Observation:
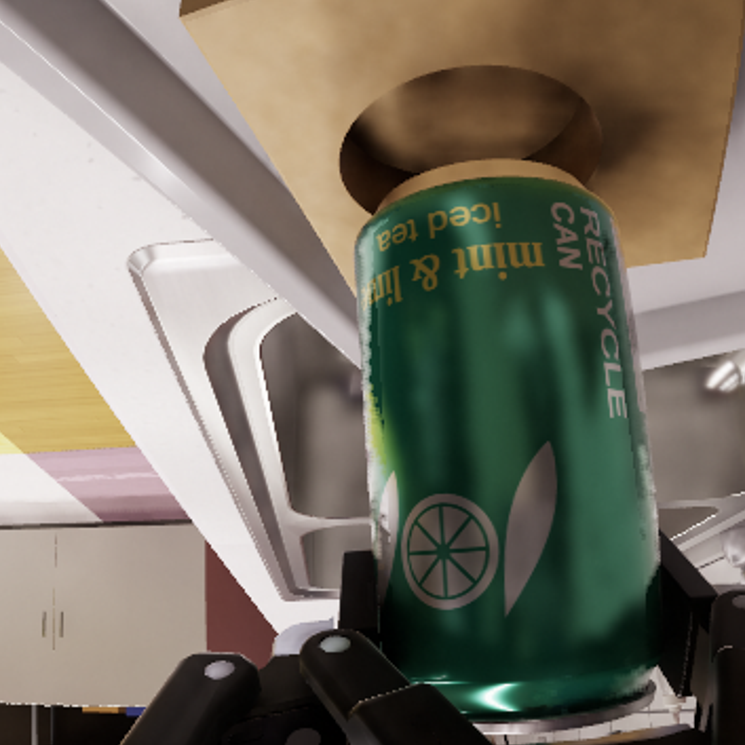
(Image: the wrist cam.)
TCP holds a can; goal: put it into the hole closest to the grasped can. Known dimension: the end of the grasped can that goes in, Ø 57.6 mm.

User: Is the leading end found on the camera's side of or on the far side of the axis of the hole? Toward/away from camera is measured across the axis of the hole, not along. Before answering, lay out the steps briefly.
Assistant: Leading end at (481, 208), hole at (472, 161)
Gap along the axis ≈ 11.5 mm
Pushed straight in, it lands at (474, 168)
Its miss has a component of 7.9 px away from the camera
Scale that way ≈ 2.76 px/mm
Offset = 7.9 / 2.76 = 2.9 mm
Final answer: far side

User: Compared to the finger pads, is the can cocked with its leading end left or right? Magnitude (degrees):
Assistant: 0 degrees

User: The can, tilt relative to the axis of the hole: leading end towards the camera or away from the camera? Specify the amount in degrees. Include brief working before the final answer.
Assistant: If it were straight, the can would be seen about 54° from end-on
It's seen about 65° from end-on
Its back end leans 65 - 54 = 11° away from the camera, so its leading end points towards the camera
Final answer: towards, 11 degrees

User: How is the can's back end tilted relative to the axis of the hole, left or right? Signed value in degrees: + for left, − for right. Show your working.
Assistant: Leading end at (481, 208)
50 mm back along its center line: (507, 432)
If it were straight, that would be at (514, 420)
The difference has a component of 8.3 px left
At about 5.03 px/mm, that's 8.3 / 5.03 = 1.7 mm
Its back end leans asin(1.7 / 50) = 2° that way, so its leading end points right
Final answer: 2

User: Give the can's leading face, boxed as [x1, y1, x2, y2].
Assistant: [374, 156, 587, 249]

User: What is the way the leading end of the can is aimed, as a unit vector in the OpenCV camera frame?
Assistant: [-0.06, -0.99, 0.11]

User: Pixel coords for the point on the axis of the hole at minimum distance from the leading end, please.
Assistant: (479, 200)

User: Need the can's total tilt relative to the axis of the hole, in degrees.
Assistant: 11 degrees
